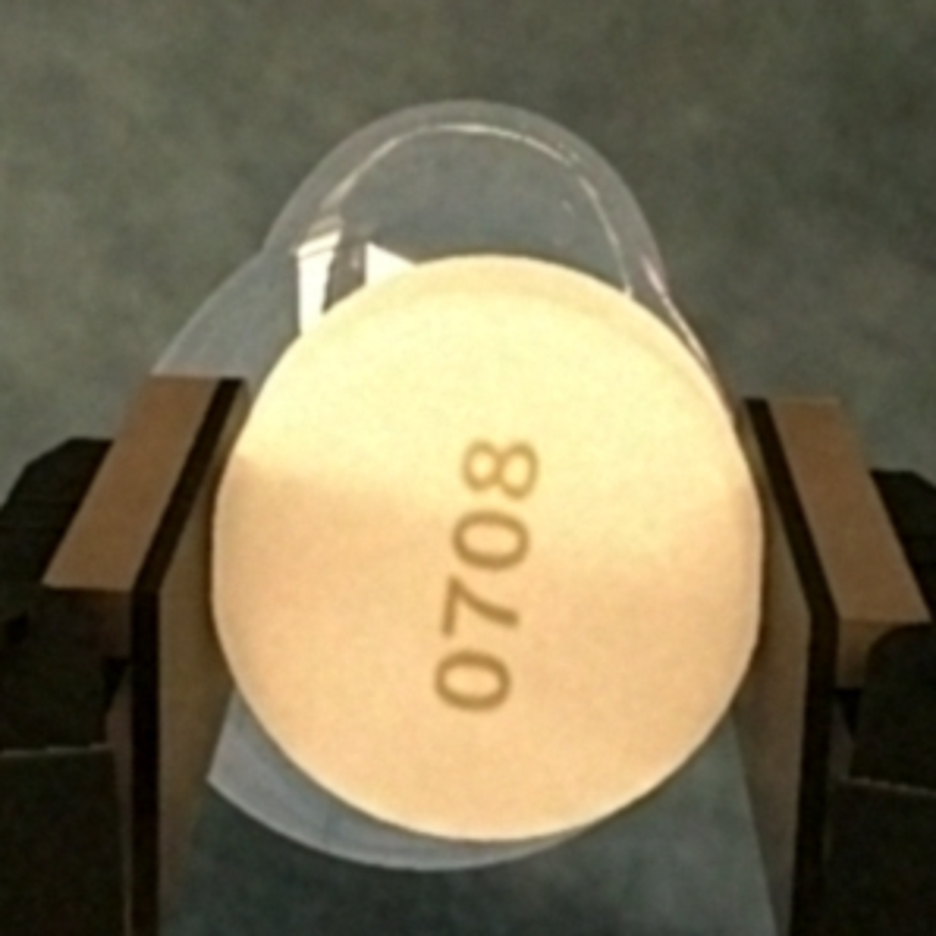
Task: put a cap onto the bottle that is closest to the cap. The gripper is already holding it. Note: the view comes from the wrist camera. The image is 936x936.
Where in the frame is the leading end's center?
(488, 501)
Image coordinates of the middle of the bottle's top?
(409, 672)
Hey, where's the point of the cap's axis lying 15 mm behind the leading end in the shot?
(486, 568)
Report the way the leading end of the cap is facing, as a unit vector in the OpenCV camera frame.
[0.03, -0.07, 1.00]
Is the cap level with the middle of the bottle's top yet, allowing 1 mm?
no
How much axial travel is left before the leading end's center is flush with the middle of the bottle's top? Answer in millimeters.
7.7 mm
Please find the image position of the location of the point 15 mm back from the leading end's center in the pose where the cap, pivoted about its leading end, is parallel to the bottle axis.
(485, 563)
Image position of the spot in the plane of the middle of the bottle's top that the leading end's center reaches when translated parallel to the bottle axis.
(489, 473)
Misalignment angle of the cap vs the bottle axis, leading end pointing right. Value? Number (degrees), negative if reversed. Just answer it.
0
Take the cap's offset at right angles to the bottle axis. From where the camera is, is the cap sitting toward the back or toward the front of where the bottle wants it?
front
